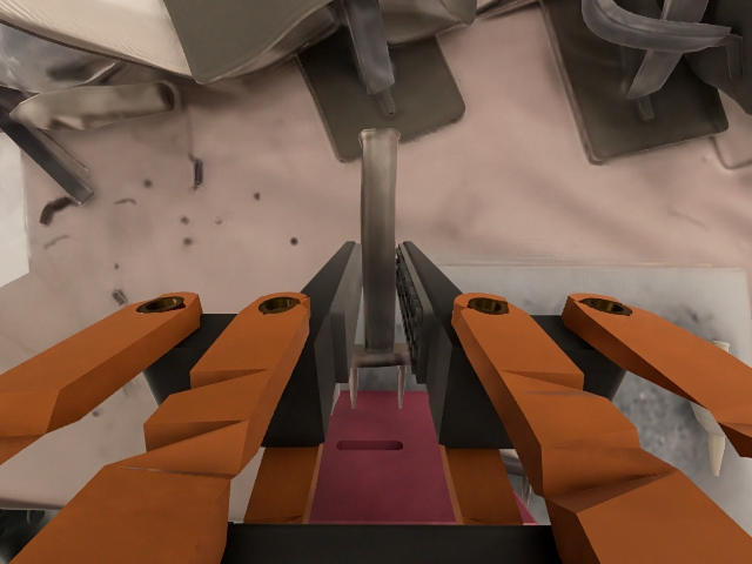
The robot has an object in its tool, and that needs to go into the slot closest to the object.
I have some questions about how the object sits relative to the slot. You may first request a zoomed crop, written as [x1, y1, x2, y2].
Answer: [230, 264, 530, 564]
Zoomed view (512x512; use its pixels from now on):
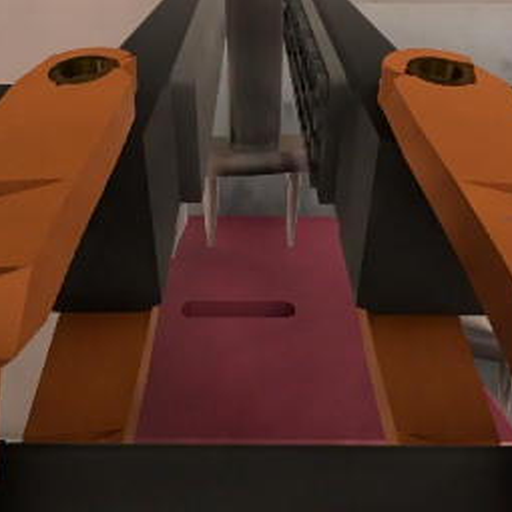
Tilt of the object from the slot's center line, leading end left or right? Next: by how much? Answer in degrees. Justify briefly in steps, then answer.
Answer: Leading end at (250, 245)
50 mm back along its center line: (249, 89)
If it were straight, that would be at (251, 81)
The difference has a component of 1.7 px left
At about 3.36 px/mm, that's 1.7 / 3.36 = 0.5 mm
Its tail end leans asin(0.5 / 50) = 1° that way, so its leading end points right
Answer: right, 1 degree
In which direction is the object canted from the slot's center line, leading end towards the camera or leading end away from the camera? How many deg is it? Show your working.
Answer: If it were straight, the object would be seen about 66° from end-on
It's seen about 51° from end-on
Its tail end leans 66 - 51 = 15° towards the camera, so its leading end points away from the camera
Answer: away, 15 degrees
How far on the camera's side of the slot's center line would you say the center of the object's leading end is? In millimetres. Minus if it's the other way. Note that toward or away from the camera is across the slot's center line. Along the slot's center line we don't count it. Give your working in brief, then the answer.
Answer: Leading end at (250, 245), slot at (238, 309)
Gap along the axis ≈ 9.6 mm
Pushed straight in, it lands at (250, 278)
Its miss has a component of 31.0 px away from the camera
Scale that way ≈ 2.02 px/mm
Offset = 31.0 / 2.02 = 15.3 mm
Answer: -15.3
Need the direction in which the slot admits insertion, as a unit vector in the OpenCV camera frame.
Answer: [0.00, 1.00, -0.07]
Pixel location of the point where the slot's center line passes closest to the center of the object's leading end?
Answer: (238, 271)
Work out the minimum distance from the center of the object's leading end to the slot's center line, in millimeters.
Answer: 15.7 mm
